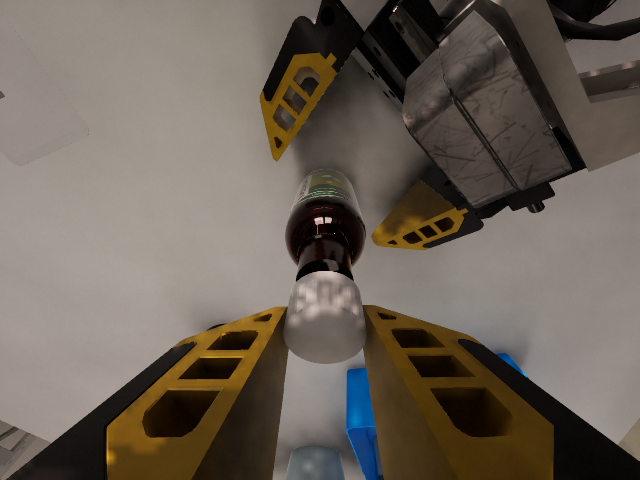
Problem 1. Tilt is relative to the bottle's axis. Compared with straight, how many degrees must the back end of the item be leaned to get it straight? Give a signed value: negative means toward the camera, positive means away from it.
+2°

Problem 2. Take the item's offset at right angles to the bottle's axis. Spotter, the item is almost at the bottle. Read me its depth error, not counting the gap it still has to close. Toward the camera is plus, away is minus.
-2.7 mm
